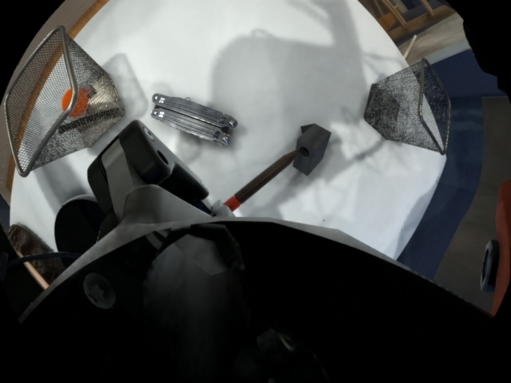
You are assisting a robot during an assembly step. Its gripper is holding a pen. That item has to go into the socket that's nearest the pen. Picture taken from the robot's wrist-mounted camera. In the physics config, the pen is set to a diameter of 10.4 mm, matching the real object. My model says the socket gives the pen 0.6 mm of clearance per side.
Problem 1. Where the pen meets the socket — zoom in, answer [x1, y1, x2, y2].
[250, 100, 350, 200]
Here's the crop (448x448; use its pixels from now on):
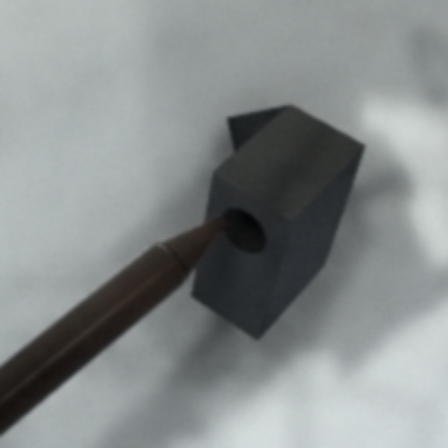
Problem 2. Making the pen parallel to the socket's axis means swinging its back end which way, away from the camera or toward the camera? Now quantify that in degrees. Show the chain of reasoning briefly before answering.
Leading end at (222, 220)
50 mm back along its center line: (42, 365)
If it were straight, that would be at (64, 368)
The difference has a component of 16.9 px away from the camera
At about 2.27 px/mm, that's 16.9 / 2.27 = 7.4 mm
Its back end leans asin(7.4 / 50) = 9° that way, so its leading end points toward the camera
Final answer: toward, 9°
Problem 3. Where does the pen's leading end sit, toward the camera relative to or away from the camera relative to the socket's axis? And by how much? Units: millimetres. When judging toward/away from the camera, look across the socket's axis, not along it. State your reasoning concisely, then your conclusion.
Leading end at (222, 220), socket at (243, 231)
Gap along the axis ≈ 5.0 mm
Pushed straight in, it lands at (235, 207)
Its miss has a component of 10.5 px toward the camera
Scale that way ≈ 3.01 px/mm
Offset = 10.5 / 3.01 = 3.5 mm
Final answer: toward, 3.5 mm
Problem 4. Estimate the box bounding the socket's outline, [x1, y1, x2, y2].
[221, 207, 266, 253]
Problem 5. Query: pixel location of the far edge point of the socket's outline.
(230, 242)
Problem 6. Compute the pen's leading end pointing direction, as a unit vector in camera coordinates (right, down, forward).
[0.75, -0.62, 0.21]
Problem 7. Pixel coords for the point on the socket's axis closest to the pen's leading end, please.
(230, 243)
